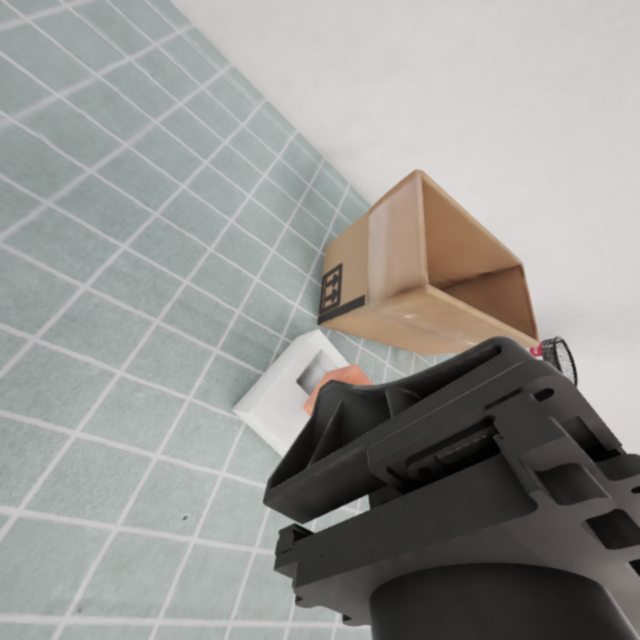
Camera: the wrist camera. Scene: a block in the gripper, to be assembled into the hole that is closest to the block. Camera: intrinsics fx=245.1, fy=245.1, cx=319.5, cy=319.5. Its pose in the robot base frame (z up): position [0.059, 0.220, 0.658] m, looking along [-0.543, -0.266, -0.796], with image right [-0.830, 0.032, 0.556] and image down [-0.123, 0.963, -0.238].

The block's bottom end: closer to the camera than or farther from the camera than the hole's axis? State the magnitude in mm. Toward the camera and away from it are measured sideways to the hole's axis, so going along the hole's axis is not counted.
3.6 mm closer

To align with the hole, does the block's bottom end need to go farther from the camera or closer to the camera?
farther

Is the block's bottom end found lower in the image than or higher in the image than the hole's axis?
lower

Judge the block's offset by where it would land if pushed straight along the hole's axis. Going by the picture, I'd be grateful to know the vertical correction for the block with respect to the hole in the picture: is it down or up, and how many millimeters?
Up, 18.9 mm

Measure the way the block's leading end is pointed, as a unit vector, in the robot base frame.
[0.02, 0.08, -1.00]

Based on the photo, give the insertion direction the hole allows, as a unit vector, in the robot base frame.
[0.00, 0.00, -1.00]

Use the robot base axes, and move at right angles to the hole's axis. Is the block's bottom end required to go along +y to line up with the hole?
no

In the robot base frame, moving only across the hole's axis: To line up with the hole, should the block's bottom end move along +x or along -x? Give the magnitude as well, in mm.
4.1 mm -x

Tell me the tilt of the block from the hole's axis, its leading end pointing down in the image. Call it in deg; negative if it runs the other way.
4

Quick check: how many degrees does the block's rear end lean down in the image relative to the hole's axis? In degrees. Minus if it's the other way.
-4
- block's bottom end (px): [330, 404]
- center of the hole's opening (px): [323, 379]
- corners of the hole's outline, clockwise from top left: [321, 348], [347, 378], [325, 413], [295, 381]
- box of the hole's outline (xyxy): [295, 348, 347, 413]
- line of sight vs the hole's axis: 35°
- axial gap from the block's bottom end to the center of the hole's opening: 13.5 mm
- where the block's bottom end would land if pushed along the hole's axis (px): [320, 404]
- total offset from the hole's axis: 19.2 mm
